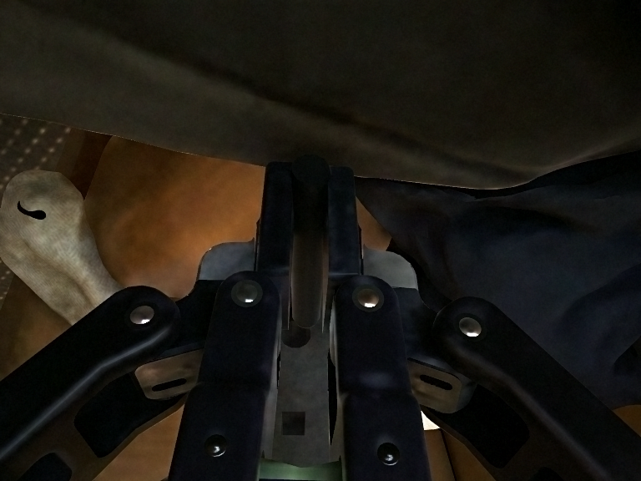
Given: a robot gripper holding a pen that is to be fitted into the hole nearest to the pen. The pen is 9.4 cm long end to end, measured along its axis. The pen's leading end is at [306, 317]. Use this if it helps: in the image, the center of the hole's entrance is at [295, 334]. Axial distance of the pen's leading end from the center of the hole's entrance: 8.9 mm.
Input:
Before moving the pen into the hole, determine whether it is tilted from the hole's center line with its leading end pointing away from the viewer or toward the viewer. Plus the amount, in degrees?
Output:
away, 7 degrees

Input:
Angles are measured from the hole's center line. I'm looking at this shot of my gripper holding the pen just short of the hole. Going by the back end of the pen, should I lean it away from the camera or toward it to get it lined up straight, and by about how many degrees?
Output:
Away from the camera, 7°

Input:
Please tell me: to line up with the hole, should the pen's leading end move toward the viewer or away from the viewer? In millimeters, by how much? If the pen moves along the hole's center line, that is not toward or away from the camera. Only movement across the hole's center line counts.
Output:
toward, 2.5 mm

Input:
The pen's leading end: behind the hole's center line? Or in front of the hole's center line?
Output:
behind

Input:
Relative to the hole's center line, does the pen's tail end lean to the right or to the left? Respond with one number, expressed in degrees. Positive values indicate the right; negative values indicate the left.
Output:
0
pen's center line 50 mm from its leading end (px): [308, 257]
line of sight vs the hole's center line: 28 degrees
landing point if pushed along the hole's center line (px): [305, 328]
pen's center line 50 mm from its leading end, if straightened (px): [309, 240]
